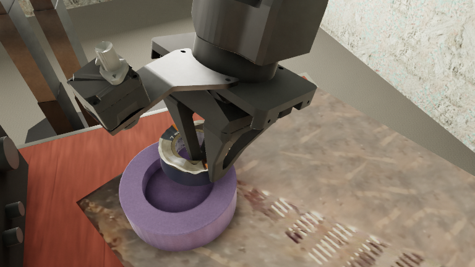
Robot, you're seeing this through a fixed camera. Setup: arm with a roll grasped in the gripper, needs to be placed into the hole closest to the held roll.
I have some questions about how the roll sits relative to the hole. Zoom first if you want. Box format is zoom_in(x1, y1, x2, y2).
zoom_in(90, 60, 280, 250)
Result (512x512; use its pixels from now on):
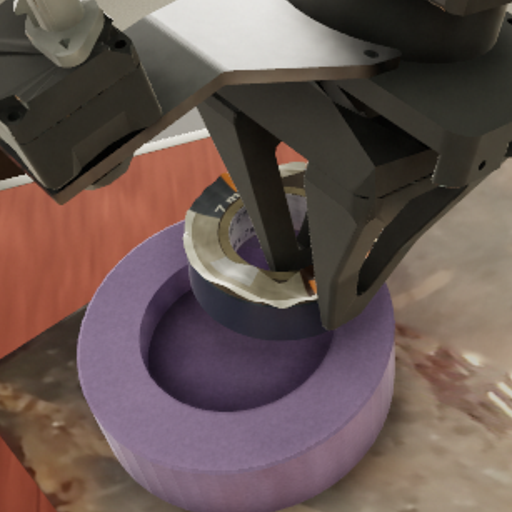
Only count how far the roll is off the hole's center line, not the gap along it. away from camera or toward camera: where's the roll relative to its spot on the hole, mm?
away from camera, 14.7 mm
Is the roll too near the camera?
No
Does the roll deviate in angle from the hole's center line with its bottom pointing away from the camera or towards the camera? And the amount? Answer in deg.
towards, 2 degrees
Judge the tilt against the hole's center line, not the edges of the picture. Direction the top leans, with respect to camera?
Away from the camera.
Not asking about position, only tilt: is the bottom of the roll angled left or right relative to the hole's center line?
left
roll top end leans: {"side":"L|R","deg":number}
{"side":"R","deg":6}
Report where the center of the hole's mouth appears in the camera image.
(237, 323)
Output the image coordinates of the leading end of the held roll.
(283, 266)
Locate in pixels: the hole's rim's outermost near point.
(252, 408)
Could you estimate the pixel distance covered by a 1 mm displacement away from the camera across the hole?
2.6
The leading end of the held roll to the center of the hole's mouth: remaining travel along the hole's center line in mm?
5.9 mm
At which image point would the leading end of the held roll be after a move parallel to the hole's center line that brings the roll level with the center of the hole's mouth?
(284, 277)
